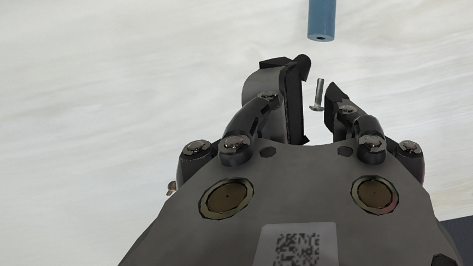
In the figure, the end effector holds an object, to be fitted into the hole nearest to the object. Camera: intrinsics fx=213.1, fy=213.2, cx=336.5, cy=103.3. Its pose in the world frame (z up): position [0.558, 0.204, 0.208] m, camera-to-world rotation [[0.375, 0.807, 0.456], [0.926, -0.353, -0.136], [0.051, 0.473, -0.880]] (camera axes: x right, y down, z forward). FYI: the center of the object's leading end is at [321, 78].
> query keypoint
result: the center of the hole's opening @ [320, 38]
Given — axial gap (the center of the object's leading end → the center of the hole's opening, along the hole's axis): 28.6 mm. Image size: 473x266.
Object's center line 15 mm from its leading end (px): [318, 99]
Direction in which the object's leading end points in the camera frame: [0.13, -0.99, -0.02]
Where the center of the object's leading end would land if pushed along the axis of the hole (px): [323, 37]
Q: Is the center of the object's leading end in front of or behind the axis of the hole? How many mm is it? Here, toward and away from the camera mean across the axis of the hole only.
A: Unclear from this view: somewhere between 4.0 mm in front and 7.0 mm behind. A closer look or another angle would help.
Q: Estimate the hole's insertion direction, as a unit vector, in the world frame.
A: [-0.80, 0.41, -0.44]
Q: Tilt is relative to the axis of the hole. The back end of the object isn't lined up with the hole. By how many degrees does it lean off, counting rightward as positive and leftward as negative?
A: -4°
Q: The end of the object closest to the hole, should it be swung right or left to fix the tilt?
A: It should be swung left.
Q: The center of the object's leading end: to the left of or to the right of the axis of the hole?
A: Right
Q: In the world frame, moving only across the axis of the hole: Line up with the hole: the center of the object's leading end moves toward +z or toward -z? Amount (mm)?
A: Hard to tell from this view: somewhere between 12.0 mm -z and 1.0 mm +z. I'd look again from closer, or from another side.
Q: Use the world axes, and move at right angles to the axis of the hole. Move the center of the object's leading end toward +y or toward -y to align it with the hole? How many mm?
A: -y, 2.0 mm
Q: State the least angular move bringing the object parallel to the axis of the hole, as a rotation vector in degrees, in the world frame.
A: [-2, 1, 4]
